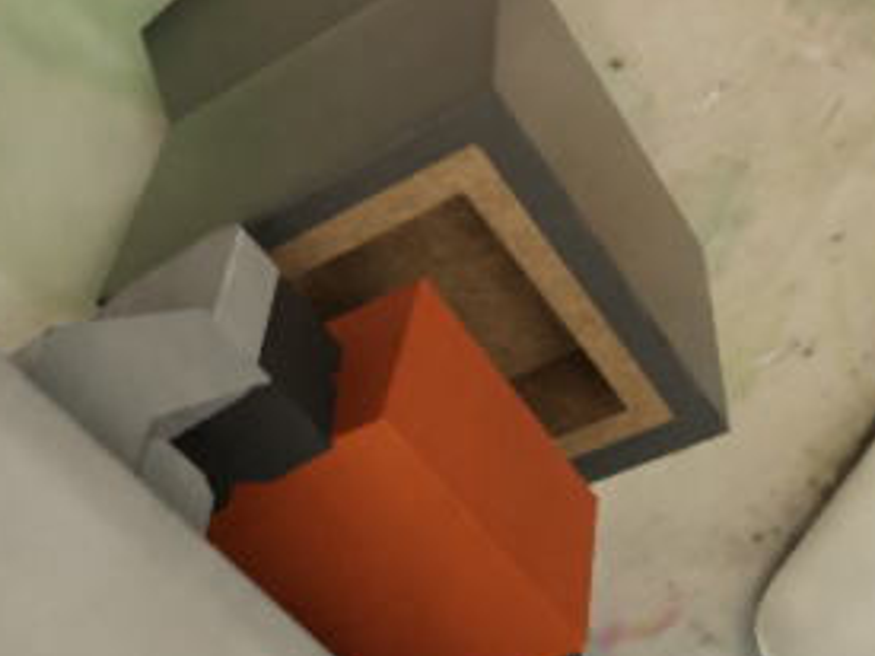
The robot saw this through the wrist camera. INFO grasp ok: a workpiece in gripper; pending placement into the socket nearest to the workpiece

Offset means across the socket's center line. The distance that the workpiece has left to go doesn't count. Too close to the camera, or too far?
Too close.
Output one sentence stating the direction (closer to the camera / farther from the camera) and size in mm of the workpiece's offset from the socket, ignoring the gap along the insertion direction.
The workpiece is 5.6 mm closer to the camera.
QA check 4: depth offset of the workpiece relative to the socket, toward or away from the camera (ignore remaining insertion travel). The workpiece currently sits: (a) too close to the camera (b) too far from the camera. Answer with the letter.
a
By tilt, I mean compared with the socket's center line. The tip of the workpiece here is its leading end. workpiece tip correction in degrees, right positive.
-6
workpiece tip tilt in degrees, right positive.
6
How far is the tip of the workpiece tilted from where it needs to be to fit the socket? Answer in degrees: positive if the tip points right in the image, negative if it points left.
+6°
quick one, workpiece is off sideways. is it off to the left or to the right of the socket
to the left
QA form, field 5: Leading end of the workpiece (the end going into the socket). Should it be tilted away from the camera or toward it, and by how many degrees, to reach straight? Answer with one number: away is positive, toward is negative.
-3°
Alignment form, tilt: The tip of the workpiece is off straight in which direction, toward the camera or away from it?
The tip is off straight by 3° away from the camera.
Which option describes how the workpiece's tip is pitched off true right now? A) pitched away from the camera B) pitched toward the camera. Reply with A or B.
A
